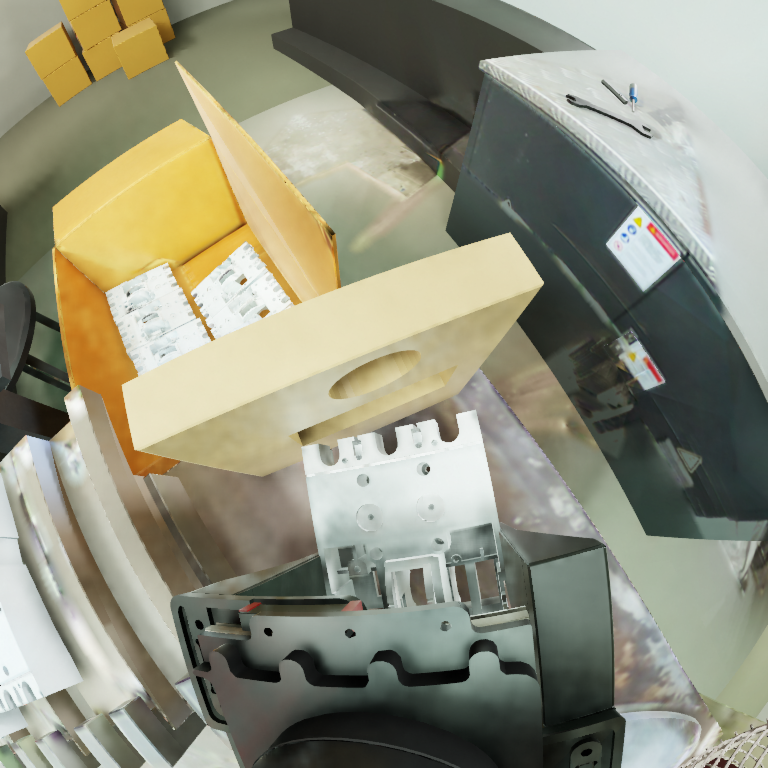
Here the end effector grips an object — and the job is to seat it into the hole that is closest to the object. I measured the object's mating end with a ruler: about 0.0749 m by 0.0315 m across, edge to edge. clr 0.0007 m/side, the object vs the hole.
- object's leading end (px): (392, 433)
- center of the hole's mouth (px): (375, 408)
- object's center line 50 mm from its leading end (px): (412, 544)
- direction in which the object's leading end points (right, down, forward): [-0.17, -0.95, 0.27]
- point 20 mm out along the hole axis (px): (393, 449)
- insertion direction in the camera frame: [-0.40, -0.88, 0.25]
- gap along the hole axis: 13 mm
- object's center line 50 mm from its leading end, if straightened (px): (439, 536)
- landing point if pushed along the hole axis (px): (380, 407)
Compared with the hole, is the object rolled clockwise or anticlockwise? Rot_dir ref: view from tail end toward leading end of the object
anticlockwise
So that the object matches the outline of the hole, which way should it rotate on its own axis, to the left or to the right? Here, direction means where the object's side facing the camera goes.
right
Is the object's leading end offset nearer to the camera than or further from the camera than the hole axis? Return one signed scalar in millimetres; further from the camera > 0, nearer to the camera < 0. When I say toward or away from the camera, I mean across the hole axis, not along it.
3
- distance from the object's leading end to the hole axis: 3 mm
